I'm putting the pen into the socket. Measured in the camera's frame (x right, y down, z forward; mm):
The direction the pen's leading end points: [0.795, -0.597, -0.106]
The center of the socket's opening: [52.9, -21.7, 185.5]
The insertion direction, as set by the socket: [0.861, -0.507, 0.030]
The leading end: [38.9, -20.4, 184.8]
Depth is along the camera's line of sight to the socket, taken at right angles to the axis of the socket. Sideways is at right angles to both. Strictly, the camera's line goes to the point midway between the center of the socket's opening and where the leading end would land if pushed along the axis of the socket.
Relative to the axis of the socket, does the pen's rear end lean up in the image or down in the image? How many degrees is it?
Down, 6°
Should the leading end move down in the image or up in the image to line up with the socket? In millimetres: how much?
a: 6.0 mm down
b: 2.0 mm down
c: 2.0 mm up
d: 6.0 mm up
a
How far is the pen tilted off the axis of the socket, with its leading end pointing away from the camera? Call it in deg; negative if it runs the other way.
-8
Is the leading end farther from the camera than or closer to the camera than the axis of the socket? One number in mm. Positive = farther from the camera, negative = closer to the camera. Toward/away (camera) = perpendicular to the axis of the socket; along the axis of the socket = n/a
-0.4
